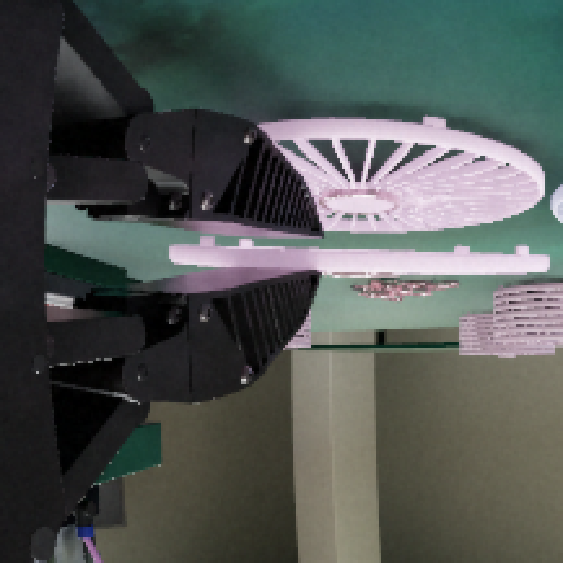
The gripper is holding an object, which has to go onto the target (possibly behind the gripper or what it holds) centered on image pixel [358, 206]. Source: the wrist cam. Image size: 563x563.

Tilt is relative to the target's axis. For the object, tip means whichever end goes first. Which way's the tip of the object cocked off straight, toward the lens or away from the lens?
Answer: Toward
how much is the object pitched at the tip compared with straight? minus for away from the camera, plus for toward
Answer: +10°
